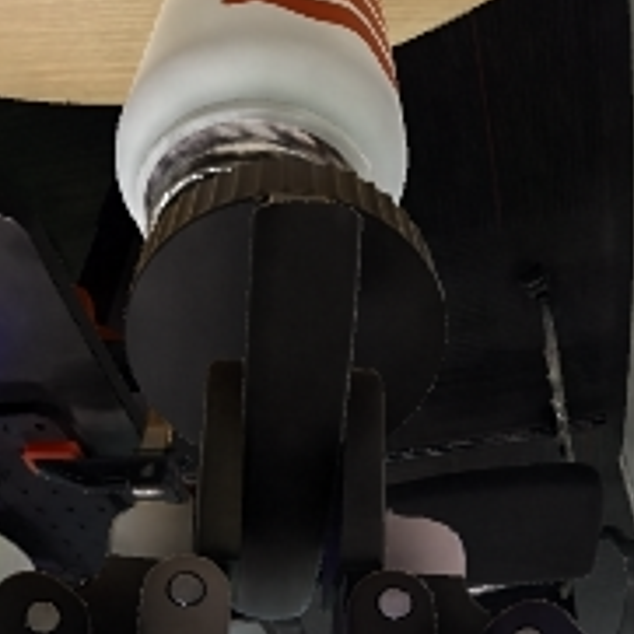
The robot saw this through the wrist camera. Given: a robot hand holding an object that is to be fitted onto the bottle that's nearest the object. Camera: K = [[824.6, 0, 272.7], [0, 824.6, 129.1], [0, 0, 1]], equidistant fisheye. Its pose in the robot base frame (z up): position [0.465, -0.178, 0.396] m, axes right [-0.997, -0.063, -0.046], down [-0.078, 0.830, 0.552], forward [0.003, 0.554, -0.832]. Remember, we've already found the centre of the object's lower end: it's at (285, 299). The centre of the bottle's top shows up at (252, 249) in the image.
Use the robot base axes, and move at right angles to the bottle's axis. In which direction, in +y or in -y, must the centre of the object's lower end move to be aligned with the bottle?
+y
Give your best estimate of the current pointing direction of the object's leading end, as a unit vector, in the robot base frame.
[0.02, 0.30, -0.95]
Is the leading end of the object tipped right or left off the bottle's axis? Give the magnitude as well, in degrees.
left, 1.1°
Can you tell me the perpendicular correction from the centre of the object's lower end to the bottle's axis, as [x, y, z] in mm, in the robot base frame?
[9.1, 14.6, 0.0]
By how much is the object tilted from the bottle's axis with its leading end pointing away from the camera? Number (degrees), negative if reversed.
17.2
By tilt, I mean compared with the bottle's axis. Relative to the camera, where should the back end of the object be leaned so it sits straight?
Away from the camera
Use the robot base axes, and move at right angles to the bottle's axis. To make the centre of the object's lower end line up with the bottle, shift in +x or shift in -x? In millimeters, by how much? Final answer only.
+x, 9.1 mm
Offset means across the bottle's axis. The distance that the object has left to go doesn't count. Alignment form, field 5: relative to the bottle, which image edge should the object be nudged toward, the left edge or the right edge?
Left edge
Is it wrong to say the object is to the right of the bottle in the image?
No
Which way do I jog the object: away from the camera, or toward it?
away
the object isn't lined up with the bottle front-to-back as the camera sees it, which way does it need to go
back, away from the camera
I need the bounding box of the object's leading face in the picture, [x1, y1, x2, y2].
[135, 158, 434, 418]
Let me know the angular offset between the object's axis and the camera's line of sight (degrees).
28.2°
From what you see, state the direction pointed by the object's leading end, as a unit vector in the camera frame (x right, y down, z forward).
[0.01, -0.28, 0.96]
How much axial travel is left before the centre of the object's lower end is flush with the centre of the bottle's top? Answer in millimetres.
32.3 mm
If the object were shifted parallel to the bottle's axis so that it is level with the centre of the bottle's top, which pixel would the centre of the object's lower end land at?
(289, 210)
